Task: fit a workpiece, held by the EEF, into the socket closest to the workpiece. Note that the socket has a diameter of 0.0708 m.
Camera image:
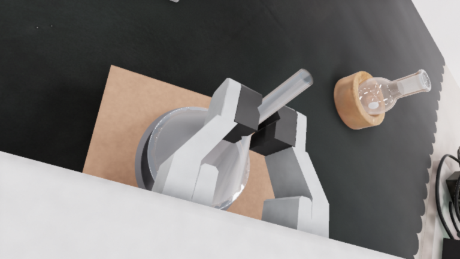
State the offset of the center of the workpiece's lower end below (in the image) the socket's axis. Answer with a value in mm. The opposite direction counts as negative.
-3.8
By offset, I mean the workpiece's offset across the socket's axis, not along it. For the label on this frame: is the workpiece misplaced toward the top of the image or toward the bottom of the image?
Top
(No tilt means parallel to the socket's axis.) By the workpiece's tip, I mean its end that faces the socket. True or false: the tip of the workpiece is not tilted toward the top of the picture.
True
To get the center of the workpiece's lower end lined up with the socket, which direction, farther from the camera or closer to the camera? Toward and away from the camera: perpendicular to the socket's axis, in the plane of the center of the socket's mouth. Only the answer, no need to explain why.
Farther
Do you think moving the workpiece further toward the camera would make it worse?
Yes
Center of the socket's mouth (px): [196, 163]
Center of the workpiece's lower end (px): [203, 155]
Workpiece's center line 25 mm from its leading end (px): [222, 141]
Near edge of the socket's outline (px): [141, 175]
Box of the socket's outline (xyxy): [140, 111, 240, 219]
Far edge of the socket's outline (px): [239, 153]
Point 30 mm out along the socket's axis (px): [218, 158]
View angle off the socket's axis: 24°
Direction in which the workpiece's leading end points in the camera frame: [-0.47, 0.38, 0.80]
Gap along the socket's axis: 17.7 mm
